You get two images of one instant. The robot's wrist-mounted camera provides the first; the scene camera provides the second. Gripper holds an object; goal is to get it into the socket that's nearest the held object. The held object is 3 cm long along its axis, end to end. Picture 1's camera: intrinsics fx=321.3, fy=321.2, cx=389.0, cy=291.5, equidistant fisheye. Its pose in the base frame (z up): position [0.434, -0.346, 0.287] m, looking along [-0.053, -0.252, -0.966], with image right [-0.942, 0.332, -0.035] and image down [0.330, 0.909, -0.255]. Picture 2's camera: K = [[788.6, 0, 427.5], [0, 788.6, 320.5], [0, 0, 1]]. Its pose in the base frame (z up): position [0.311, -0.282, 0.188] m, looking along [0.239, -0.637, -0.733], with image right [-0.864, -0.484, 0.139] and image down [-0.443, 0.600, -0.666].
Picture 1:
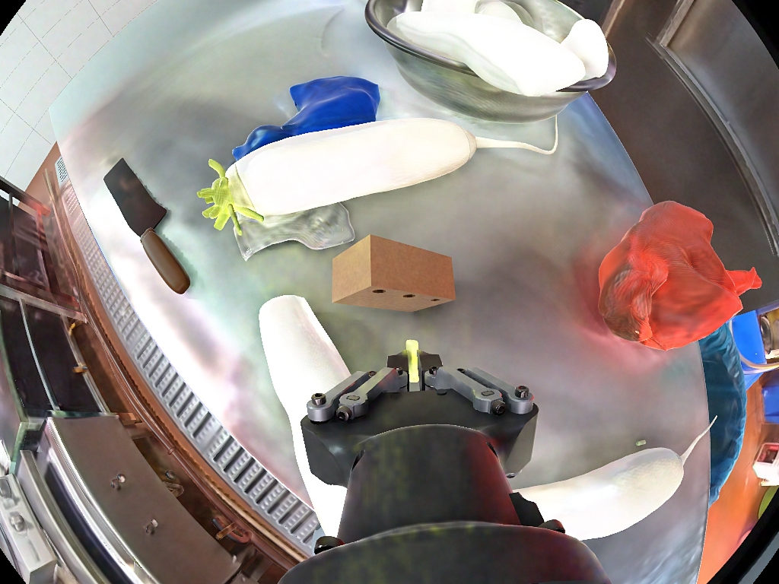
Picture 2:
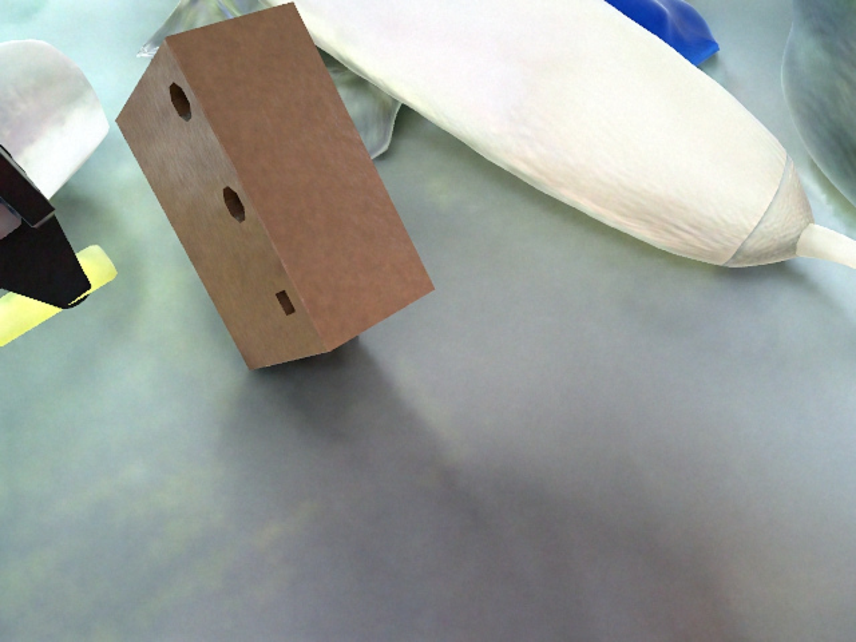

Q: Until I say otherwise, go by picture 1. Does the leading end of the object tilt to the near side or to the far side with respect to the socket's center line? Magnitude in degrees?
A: near side, 12 degrees

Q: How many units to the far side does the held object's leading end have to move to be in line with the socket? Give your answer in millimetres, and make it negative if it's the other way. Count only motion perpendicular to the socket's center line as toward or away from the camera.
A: 0.1

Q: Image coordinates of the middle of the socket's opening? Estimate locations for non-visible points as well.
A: (409, 296)

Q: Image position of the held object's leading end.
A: (411, 340)

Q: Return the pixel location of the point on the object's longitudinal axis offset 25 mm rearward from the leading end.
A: (412, 374)

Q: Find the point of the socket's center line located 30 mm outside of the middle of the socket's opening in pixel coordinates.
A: (411, 337)

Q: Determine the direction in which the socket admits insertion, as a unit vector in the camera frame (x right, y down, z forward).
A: [-0.04, -0.97, 0.26]

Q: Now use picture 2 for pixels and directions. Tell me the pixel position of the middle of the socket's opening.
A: (234, 204)

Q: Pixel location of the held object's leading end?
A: (109, 257)

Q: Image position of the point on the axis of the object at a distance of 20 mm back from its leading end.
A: (24, 308)

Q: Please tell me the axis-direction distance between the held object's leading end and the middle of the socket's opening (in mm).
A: 32.1 mm

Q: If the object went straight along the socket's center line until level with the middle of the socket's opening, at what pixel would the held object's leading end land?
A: (234, 204)

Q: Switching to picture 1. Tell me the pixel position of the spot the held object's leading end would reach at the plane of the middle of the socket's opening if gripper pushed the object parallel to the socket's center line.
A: (409, 296)
